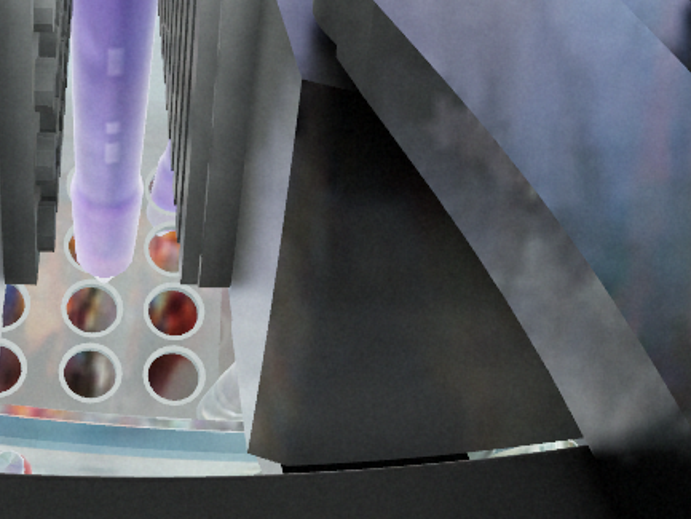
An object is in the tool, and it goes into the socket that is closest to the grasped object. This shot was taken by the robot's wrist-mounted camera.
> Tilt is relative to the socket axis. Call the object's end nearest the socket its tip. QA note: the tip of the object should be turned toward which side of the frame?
Left
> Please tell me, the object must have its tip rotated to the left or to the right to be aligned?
To the left.
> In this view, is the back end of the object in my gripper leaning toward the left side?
Yes
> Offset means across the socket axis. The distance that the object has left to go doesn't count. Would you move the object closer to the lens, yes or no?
No
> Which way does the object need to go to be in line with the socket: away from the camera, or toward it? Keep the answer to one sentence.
It needs to go away from the camera.
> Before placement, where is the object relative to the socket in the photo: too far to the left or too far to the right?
It's too far to the right.
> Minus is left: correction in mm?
-0.8 mm
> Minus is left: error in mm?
0.8 mm
